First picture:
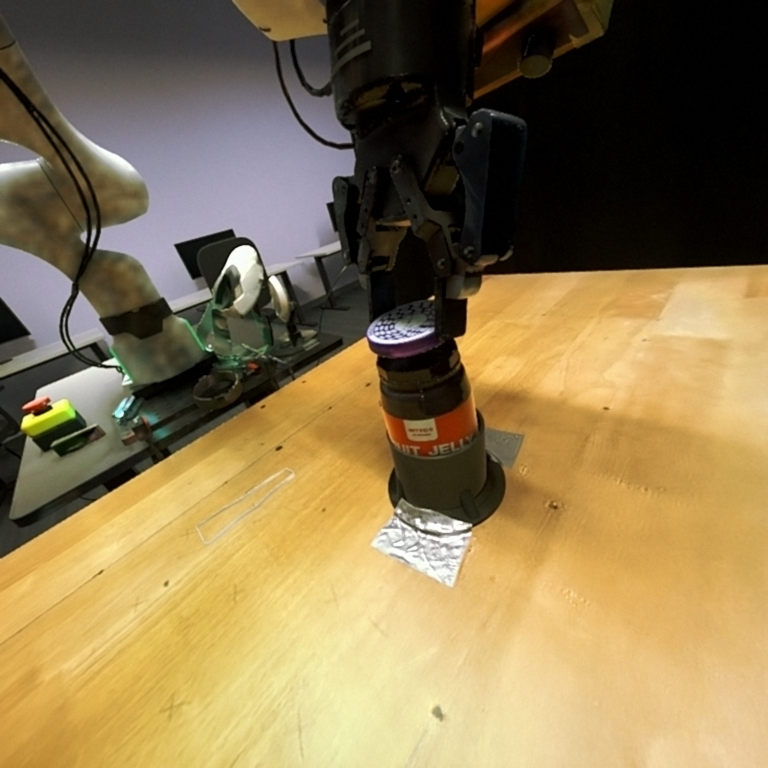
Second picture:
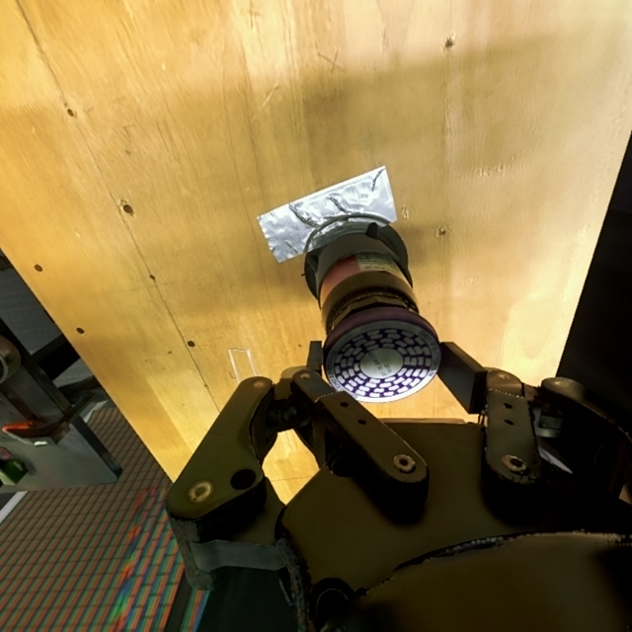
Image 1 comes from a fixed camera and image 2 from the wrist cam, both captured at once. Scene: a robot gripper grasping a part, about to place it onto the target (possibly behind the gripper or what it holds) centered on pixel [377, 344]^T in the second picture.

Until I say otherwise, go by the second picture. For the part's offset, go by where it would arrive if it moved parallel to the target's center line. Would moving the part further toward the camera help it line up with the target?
No
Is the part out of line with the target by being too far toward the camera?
Yes
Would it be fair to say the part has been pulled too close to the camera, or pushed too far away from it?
pulled
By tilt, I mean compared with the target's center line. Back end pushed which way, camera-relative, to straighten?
Toward the camera.
